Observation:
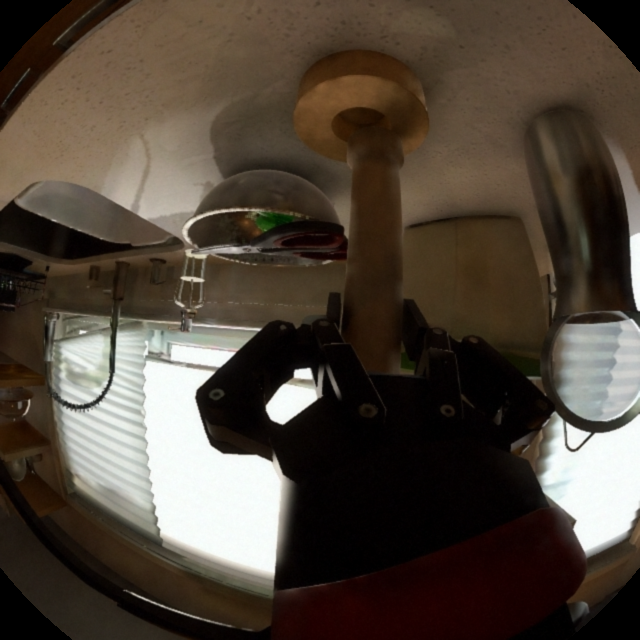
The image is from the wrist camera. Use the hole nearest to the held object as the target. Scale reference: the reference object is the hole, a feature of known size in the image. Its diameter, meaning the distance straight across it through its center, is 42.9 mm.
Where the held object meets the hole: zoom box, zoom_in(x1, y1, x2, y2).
zoom_in(290, 60, 560, 330)
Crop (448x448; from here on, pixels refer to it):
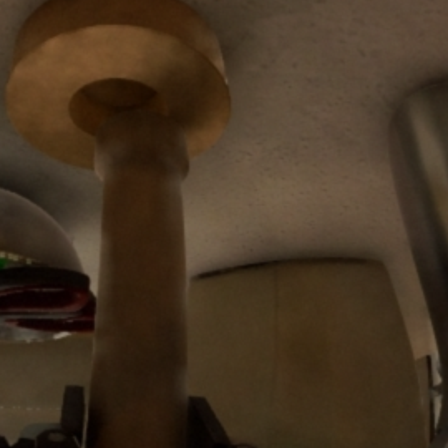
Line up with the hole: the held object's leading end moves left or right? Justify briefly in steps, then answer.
Leading end at (141, 136), hole at (118, 111)
Gap along the axis ≈ 5.7 mm
Pushed straight in, it lands at (140, 128)
Its miss has a component of 22.2 px right
Scale that way ≈ 2.28 px/mm
Offset = 22.2 / 2.28 = 9.7 mm
Answer: Left
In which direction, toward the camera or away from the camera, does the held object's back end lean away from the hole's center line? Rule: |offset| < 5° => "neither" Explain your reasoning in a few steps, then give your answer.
If it were straight, the held object would be seen about 49° from end-on
It's seen about 49° from end-on
Its back end leans 49 - 49 = 0°
Answer: neither
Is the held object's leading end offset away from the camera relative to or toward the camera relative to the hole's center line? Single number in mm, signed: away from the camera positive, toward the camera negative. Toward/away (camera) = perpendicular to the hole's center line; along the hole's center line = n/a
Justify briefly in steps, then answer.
Leading end at (141, 136), hole at (118, 111)
Gap along the axis ≈ 5.7 mm
Pushed straight in, it lands at (140, 128)
Its miss has a component of 16.0 px away from the camera
Scale that way ≈ 1.45 px/mm
Offset = 16.0 / 1.45 = 11.0 mm
Answer: 11.0
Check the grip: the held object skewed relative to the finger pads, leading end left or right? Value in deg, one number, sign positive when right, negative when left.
0
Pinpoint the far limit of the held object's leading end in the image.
(140, 162)
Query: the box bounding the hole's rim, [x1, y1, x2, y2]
[68, 78, 168, 140]
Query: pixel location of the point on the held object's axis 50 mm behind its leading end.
(142, 229)
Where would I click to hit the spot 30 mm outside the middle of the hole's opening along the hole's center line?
(118, 162)
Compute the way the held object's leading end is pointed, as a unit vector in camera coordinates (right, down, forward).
[0.07, -1.00, 0.07]
